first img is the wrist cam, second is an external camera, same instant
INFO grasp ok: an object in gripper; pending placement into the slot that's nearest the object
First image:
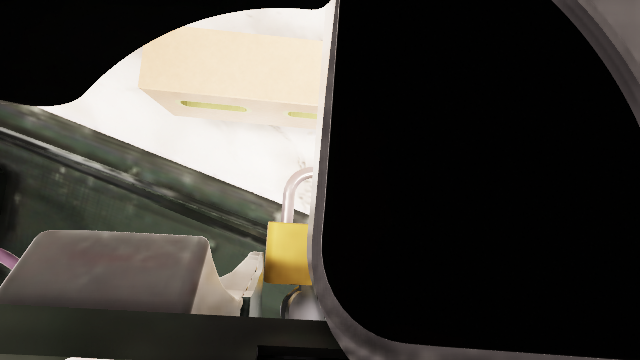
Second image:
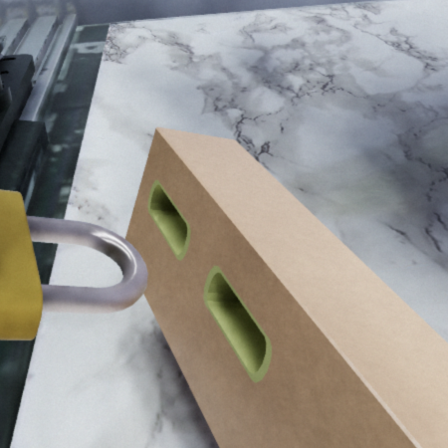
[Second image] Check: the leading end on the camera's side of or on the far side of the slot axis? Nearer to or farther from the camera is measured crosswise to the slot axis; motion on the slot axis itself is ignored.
camera's side
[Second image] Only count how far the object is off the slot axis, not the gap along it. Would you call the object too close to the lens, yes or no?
Yes
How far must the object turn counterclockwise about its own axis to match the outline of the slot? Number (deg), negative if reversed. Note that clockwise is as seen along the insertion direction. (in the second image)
8
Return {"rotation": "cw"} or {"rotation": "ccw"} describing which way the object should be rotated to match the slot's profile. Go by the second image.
{"rotation": "ccw"}
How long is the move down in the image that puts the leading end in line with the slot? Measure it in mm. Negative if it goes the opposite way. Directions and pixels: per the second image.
9.8
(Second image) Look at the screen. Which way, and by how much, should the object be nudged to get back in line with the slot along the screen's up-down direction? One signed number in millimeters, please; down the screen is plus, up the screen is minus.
+9.8 mm
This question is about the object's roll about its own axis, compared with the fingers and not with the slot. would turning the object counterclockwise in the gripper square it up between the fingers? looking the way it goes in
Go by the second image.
yes
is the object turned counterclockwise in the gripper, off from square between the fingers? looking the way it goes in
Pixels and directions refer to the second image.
no
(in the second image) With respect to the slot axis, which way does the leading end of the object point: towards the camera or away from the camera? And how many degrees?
1° away
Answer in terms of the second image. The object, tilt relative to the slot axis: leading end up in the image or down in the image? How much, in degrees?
0°
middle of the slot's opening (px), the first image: (319, 116)
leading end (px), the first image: (315, 166)
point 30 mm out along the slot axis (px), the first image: (314, 181)
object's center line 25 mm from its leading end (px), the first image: (310, 225)
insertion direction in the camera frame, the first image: [0.09, -0.99, 0.10]
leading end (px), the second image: (145, 269)
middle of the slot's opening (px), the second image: (234, 319)
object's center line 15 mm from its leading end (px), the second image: (74, 264)
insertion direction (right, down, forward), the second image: [0.91, 0.08, 0.40]
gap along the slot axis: 24.6 mm
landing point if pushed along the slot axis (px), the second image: (250, 276)
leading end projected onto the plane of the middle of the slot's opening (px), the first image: (320, 110)
